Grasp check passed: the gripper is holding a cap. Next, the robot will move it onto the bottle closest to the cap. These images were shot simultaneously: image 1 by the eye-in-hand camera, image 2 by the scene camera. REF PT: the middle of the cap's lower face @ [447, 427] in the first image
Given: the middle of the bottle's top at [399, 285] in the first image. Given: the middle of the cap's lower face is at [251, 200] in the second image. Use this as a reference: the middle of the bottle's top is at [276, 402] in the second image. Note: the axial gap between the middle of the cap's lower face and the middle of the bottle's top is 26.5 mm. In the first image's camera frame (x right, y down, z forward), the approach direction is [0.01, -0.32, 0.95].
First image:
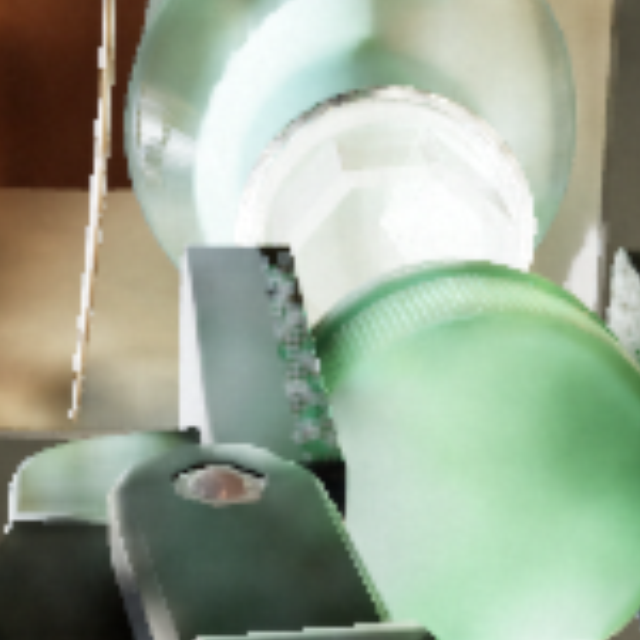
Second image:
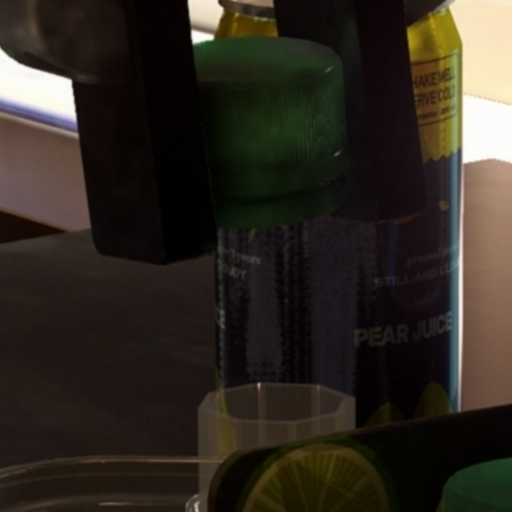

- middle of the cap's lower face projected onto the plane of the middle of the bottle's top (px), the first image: [416, 328]
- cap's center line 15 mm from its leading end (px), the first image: [485, 487]
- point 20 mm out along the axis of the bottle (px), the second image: [275, 253]
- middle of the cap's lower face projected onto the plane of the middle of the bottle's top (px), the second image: [253, 398]
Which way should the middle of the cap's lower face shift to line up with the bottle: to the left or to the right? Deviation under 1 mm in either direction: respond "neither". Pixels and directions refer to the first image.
neither
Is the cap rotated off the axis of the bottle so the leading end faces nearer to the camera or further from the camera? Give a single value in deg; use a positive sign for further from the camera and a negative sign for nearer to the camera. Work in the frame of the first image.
+1
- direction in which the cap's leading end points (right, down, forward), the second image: [0.06, 0.95, 0.32]
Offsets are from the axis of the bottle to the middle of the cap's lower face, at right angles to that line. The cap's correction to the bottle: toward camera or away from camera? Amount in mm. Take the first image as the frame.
Toward camera, 3.9 mm.
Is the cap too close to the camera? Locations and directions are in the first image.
No.
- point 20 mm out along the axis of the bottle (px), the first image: [420, 353]
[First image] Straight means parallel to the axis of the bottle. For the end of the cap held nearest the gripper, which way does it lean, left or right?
right
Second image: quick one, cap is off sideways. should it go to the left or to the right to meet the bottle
to the right
